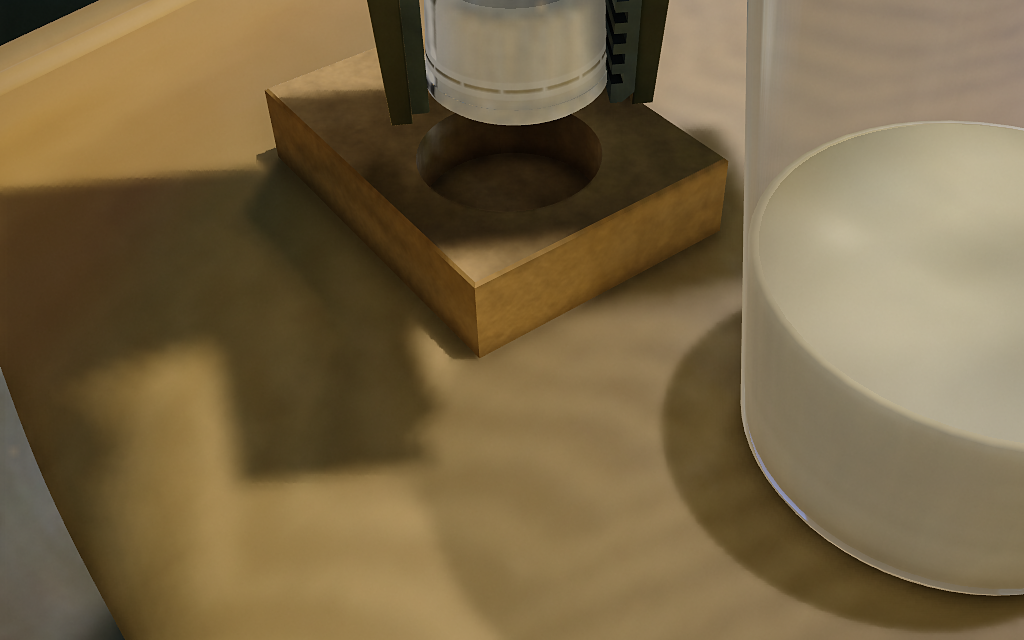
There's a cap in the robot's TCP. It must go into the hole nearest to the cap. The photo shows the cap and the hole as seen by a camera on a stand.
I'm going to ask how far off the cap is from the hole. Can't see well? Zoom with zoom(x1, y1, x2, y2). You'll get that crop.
zoom(420, 0, 760, 340)
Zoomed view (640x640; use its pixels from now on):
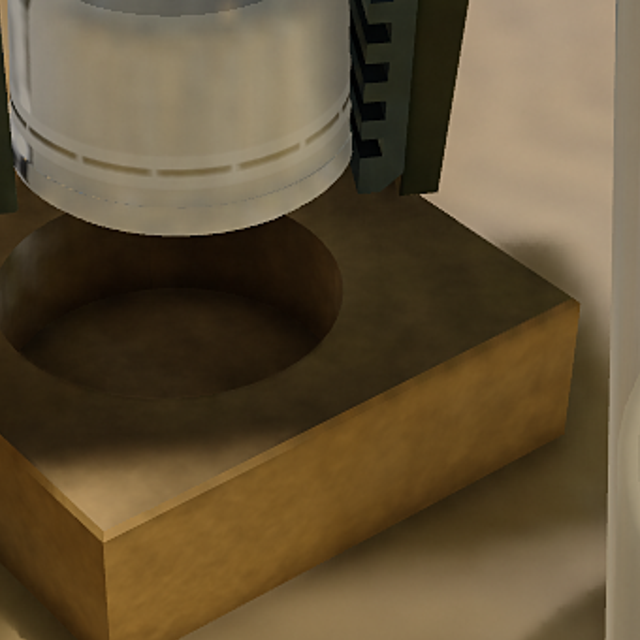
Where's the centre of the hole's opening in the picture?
[167, 288]
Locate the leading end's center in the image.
[182, 143]
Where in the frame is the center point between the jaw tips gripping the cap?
[178, 122]
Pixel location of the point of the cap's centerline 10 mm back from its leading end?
[179, 45]
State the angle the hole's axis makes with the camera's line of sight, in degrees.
54
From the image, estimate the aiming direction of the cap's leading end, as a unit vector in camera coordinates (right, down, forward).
[0.02, 0.72, 0.69]
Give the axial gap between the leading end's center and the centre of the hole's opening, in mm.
11.9
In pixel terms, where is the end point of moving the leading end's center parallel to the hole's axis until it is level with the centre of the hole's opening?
[185, 251]
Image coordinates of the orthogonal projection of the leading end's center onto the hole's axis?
[163, 180]
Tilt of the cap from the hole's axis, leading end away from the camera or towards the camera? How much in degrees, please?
0°
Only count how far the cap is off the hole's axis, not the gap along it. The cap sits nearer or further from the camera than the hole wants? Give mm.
Further, 6.0 mm.
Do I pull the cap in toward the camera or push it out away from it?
Pull it in toward the camera, 6.0 mm.
